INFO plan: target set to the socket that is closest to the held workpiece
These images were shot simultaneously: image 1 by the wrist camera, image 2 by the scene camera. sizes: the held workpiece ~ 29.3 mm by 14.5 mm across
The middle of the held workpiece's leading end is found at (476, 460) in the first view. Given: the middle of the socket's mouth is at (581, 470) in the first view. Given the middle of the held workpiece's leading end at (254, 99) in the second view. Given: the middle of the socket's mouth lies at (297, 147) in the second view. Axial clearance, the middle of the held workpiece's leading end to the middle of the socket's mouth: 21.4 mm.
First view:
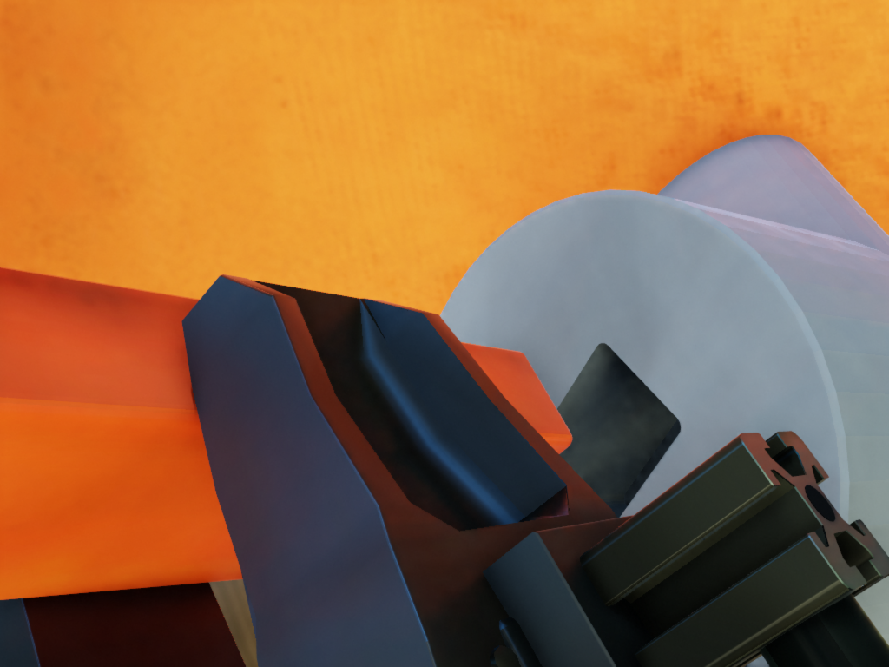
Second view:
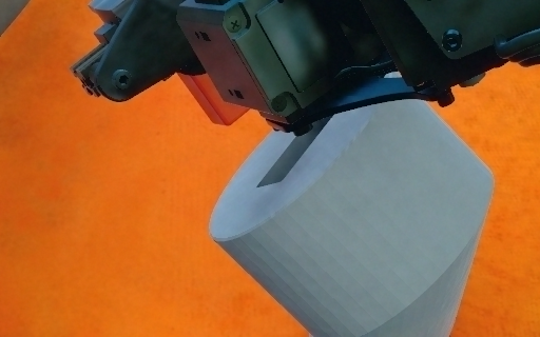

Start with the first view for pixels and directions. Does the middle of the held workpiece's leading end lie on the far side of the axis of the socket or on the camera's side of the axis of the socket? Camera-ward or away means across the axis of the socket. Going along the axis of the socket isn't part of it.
Camera's side
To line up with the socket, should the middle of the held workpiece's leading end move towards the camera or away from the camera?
Away
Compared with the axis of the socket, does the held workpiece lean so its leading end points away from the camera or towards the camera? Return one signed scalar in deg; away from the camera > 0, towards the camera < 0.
9
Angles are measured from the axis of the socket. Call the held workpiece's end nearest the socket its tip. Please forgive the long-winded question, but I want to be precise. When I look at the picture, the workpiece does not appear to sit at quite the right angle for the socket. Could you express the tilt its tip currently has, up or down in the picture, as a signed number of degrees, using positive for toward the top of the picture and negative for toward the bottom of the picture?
-2°
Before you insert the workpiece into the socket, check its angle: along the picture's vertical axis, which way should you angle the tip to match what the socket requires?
Up
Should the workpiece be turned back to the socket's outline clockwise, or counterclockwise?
counterclockwise
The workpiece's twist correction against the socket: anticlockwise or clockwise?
The twist correction is anticlockwise.
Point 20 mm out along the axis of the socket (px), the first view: (481, 473)
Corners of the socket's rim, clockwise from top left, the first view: (601, 338), (684, 425), (561, 599), (494, 507)
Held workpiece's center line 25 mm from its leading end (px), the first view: (341, 456)
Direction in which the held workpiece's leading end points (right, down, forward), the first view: [0.64, 0.11, 0.76]
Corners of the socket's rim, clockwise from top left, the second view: (311, 116), (339, 107), (281, 181), (255, 188)
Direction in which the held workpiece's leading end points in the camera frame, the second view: [0.56, 0.78, 0.29]
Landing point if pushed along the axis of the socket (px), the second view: (299, 144)
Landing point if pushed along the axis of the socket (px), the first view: (584, 457)
